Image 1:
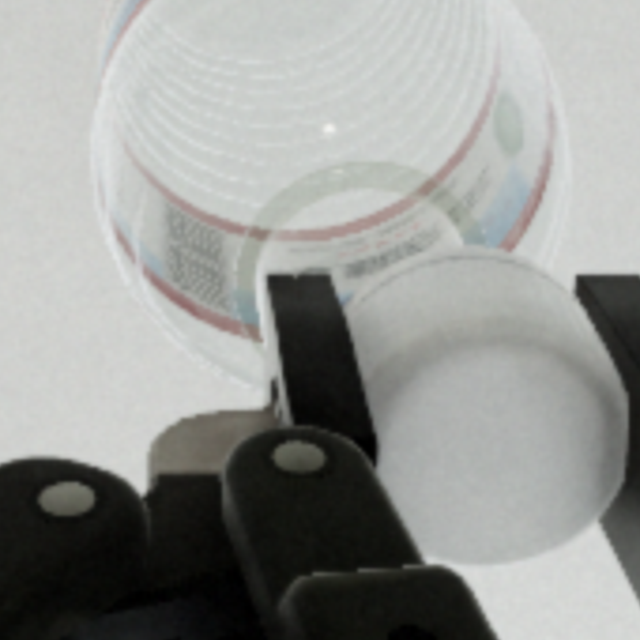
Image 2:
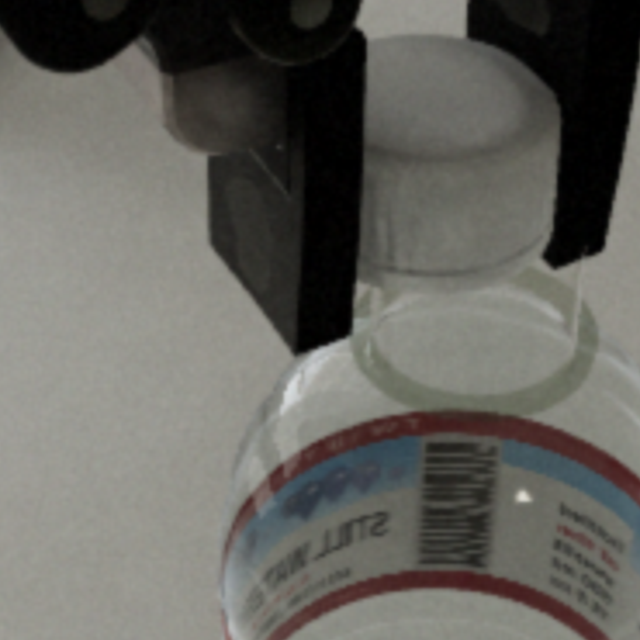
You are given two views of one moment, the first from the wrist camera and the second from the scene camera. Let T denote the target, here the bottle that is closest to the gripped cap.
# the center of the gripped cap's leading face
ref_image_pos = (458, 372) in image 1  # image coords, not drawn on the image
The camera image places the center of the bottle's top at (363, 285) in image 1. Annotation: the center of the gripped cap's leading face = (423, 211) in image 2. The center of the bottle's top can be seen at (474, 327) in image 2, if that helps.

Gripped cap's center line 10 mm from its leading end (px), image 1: (477, 422)
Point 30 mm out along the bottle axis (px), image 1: (405, 433)
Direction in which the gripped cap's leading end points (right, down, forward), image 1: [0.00, -0.29, 0.96]
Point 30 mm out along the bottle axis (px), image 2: (483, 104)
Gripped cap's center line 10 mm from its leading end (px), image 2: (427, 134)
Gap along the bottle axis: 18.6 mm
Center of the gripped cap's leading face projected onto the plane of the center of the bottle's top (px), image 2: (420, 345)
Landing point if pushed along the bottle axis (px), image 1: (427, 286)
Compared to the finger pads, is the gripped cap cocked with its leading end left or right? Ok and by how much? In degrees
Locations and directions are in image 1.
0°
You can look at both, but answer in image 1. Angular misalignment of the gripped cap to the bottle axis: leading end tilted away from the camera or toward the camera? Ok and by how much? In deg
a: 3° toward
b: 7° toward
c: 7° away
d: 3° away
d
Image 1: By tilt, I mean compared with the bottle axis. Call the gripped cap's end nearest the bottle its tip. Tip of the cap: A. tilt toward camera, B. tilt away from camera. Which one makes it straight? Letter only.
A
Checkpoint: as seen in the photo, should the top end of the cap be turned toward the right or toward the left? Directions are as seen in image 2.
left
